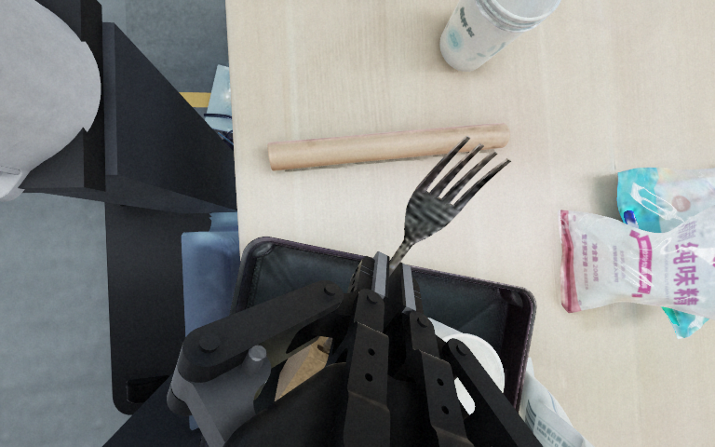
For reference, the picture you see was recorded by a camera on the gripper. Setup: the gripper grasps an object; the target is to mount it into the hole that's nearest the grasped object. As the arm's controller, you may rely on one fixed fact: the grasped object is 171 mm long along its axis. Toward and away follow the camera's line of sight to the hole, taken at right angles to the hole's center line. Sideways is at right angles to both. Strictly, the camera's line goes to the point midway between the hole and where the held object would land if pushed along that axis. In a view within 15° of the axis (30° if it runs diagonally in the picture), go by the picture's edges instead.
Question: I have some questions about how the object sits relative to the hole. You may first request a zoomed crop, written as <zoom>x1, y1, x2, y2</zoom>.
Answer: <zoom>260, 300, 360, 400</zoom>
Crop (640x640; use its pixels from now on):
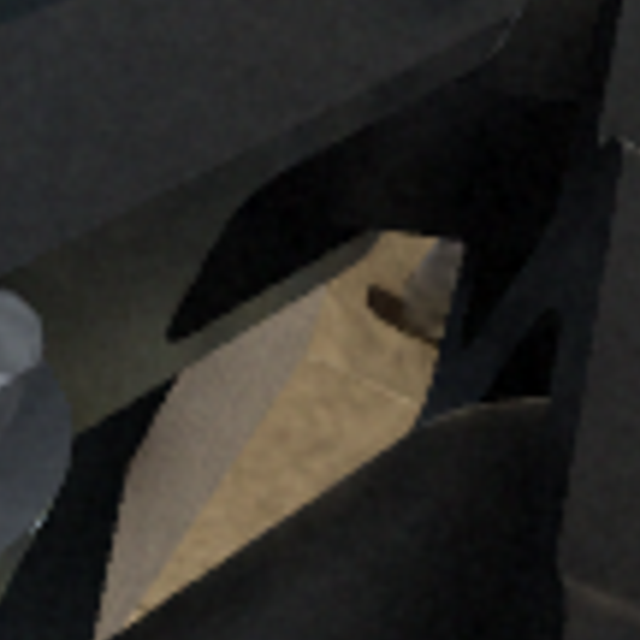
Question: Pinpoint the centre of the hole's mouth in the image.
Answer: (413, 321)
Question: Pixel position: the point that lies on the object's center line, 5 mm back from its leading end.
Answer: (442, 307)
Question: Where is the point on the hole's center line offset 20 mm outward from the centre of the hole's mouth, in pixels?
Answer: (494, 202)
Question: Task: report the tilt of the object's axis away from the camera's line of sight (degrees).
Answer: 35
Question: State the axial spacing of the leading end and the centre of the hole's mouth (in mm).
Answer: 2
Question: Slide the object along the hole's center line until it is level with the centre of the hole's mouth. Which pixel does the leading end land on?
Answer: (417, 341)
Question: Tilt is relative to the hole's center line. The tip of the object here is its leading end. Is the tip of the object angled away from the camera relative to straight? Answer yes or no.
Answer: yes
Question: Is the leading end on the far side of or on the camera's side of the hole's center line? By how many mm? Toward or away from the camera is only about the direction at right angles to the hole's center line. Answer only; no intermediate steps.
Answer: 2 mm to the camera's side
